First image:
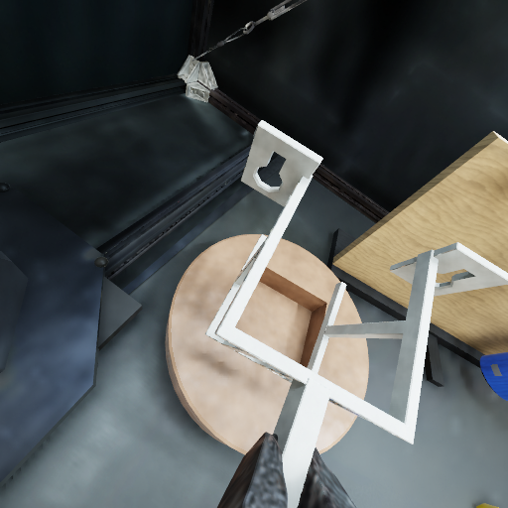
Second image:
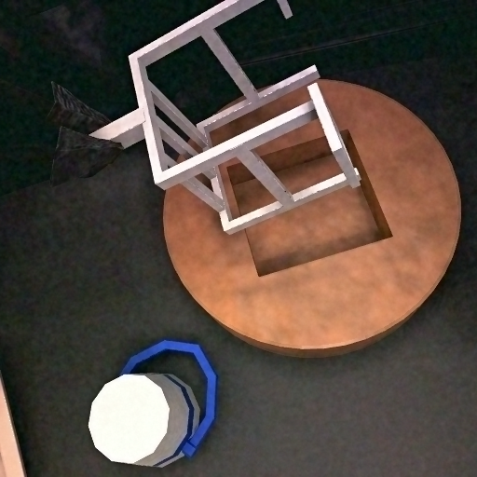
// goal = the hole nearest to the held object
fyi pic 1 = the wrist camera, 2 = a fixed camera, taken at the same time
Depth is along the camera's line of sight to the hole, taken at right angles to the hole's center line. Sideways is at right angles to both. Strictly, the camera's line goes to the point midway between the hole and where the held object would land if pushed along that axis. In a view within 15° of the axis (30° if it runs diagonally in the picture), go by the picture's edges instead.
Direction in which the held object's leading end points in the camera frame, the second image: [0.40, 0.28, 0.88]
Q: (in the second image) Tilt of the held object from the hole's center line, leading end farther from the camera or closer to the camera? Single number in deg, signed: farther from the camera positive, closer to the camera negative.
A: +2
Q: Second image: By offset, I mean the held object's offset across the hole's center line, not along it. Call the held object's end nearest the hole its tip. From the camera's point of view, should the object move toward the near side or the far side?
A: Toward the near side.
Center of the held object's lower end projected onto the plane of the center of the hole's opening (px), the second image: [279, 182]
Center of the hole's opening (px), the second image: [305, 199]
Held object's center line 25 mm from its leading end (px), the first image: [296, 302]
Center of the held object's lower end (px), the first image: [280, 307]
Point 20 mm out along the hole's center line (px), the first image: [294, 312]
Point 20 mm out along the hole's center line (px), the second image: [304, 184]
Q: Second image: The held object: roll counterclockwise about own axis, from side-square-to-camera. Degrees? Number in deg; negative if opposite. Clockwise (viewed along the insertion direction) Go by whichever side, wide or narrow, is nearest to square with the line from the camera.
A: -17
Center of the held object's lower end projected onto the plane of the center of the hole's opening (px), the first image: [259, 322]
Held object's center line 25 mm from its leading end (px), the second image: [256, 130]
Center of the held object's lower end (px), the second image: [274, 152]
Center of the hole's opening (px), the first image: [281, 320]
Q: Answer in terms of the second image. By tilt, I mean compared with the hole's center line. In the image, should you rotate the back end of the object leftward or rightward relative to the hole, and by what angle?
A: Rightward, 15°
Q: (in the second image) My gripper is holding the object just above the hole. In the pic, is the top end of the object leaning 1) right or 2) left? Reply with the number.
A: 2
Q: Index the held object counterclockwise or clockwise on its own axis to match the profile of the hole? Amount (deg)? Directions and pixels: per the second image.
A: 0 degrees
